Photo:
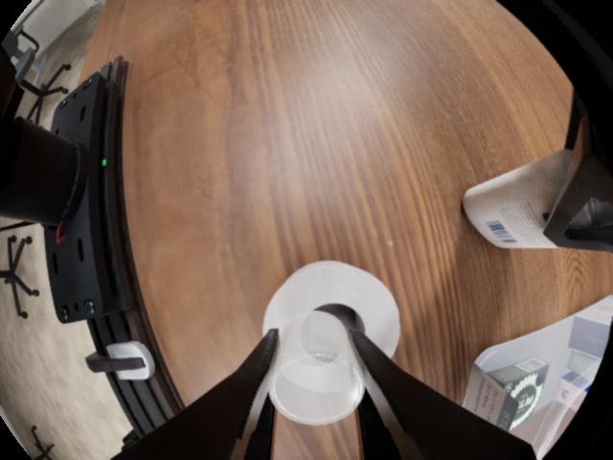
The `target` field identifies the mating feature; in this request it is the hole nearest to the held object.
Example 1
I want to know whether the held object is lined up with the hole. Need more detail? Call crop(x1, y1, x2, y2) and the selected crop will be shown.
crop(230, 250, 430, 450)
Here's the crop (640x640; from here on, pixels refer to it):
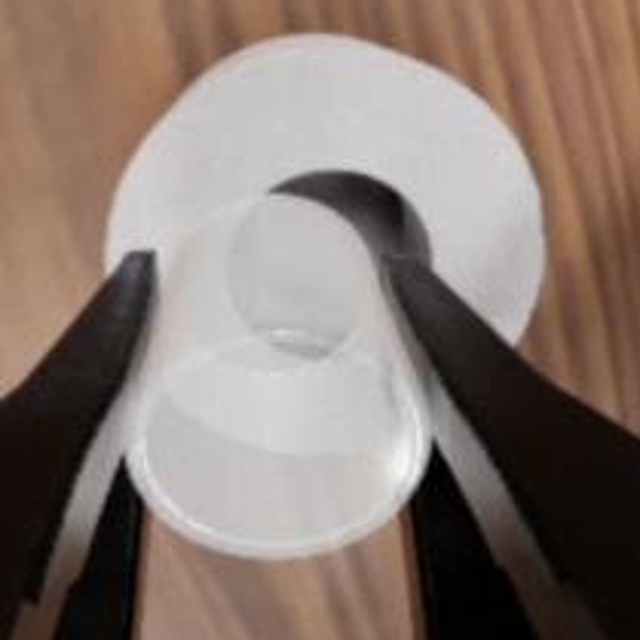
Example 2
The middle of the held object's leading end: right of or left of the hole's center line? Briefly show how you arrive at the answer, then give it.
Leading end at (271, 289), hole at (330, 269)
Gap along the axis ≈ 3.7 mm
Pushed straight in, it lands at (271, 280)
Its miss has a component of 59.9 px left
Scale that way ≈ 6.79 px/mm
Offset = 59.9 / 6.79 = 8.8 mm
Answer: Left
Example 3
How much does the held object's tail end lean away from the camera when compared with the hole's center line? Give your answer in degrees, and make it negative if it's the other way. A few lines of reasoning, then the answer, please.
Leading end at (271, 289)
30 mm back along its center line: (276, 396)
If it were straight, that would be at (274, 384)
The difference has a component of 12.7 px farther from the camera
At about 7.77 px/mm, that's 12.7 / 7.77 = 1.6 mm
Its tail end leans asin(1.6 / 30) = 3° that way, so its leading end points closer to the camera
Answer: 3
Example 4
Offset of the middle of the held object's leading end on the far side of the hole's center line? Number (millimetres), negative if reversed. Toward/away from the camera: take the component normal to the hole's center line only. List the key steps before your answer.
Leading end at (271, 289), hole at (330, 269)
Gap along the axis ≈ 3.7 mm
Pushed straight in, it lands at (271, 280)
Its miss has a component of 3.3 px farther from the camera
Scale that way ≈ 6.18 px/mm
Offset = 3.3 / 6.18 = 0.5 mm
Answer: 0.5
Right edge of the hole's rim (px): (432, 251)
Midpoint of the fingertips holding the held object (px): (271, 290)
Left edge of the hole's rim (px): (226, 282)
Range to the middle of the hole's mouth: 12.0 cm
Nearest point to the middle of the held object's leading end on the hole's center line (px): (332, 277)
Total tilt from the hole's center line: 3°
